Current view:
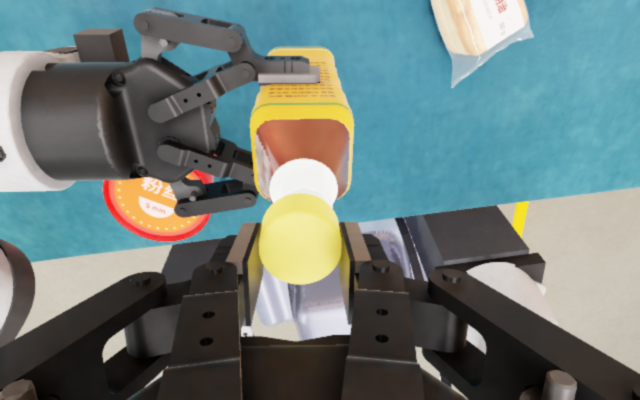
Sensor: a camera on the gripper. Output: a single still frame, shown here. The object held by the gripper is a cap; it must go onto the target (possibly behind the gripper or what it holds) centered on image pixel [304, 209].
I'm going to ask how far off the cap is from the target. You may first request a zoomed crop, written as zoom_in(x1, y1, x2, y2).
zoom_in(210, 140, 380, 310)
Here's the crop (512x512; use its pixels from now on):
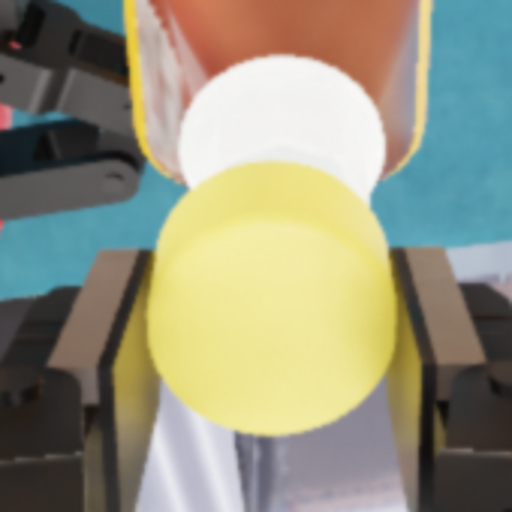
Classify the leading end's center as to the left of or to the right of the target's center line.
left
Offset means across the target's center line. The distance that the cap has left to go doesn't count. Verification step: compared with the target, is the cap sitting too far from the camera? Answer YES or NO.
NO
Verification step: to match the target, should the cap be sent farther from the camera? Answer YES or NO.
YES
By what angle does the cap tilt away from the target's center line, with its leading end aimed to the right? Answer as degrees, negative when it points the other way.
-0.3
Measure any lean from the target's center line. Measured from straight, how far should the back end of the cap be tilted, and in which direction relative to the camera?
10.1°, away from the camera
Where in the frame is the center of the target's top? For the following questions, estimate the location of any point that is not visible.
(283, 209)
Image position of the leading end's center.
(272, 268)
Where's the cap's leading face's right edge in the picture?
(388, 266)
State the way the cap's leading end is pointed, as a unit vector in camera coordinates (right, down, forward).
[-0.05, -0.37, 0.93]
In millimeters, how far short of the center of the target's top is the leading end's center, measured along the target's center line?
20.3 mm
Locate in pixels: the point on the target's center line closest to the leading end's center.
(285, 292)
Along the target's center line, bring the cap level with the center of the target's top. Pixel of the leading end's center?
(271, 187)
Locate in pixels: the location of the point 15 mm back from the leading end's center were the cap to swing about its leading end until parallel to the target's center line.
(272, 341)
